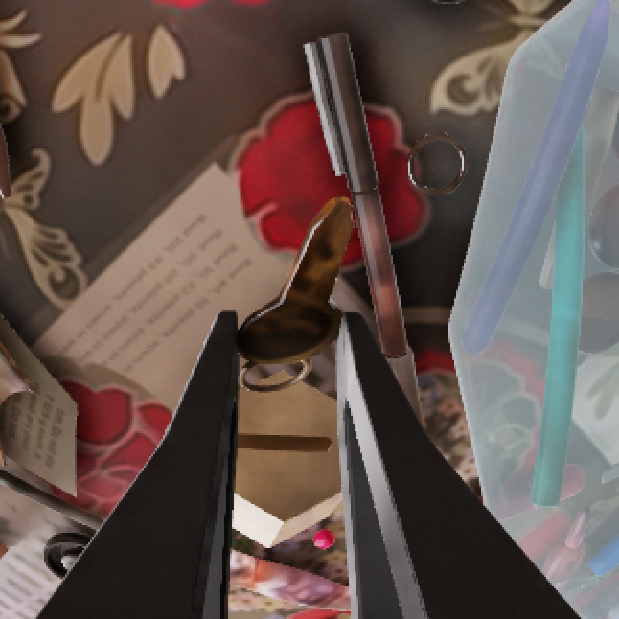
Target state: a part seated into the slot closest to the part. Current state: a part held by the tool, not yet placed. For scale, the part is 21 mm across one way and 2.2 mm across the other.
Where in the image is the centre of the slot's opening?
[282, 443]
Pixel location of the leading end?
[267, 390]
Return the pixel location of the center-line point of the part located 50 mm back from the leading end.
[332, 225]
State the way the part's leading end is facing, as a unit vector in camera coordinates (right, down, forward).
[-0.24, 0.74, 0.63]
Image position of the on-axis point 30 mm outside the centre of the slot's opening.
[300, 390]
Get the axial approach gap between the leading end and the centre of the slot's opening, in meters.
0.0111 m
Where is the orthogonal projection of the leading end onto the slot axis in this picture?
[288, 426]
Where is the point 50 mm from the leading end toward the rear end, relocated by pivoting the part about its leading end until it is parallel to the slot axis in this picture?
[297, 248]
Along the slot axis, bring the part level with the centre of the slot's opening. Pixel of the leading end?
[263, 409]
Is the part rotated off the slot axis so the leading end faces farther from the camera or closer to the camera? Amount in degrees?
closer, 7°
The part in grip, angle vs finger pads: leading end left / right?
left
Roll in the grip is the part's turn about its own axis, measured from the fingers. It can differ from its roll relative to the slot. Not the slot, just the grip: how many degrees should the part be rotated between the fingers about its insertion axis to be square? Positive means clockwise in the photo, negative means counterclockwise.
13°
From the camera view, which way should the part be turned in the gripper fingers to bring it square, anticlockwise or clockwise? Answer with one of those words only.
clockwise
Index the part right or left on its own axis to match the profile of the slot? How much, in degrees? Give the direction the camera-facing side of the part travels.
left, 12°
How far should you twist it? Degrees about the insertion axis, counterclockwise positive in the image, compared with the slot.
-12
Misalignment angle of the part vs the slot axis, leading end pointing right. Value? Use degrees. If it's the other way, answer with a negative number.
-5
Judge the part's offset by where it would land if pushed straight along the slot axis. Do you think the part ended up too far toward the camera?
No
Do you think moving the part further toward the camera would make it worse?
No
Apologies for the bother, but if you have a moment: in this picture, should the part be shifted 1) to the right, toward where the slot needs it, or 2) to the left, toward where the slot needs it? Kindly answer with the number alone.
1
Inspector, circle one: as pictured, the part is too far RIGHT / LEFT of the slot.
Left
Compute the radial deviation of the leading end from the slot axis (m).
0.0092 m
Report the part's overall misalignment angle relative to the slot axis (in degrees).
9°
